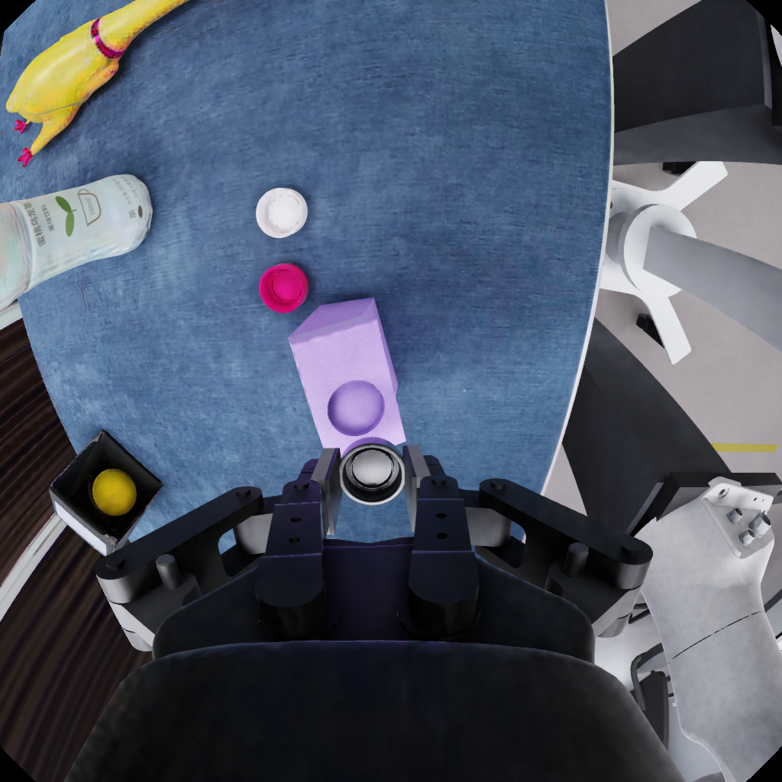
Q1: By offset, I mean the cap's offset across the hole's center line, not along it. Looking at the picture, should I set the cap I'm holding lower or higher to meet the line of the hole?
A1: higher

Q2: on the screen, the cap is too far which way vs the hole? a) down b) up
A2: a

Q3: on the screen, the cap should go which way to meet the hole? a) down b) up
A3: b

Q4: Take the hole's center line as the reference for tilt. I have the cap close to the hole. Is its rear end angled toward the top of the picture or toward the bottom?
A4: Top

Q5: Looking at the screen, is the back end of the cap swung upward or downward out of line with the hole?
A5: upward

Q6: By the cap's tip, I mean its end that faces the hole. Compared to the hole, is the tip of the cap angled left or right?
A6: Right.

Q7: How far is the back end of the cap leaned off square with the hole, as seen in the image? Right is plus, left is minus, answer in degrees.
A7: -16°
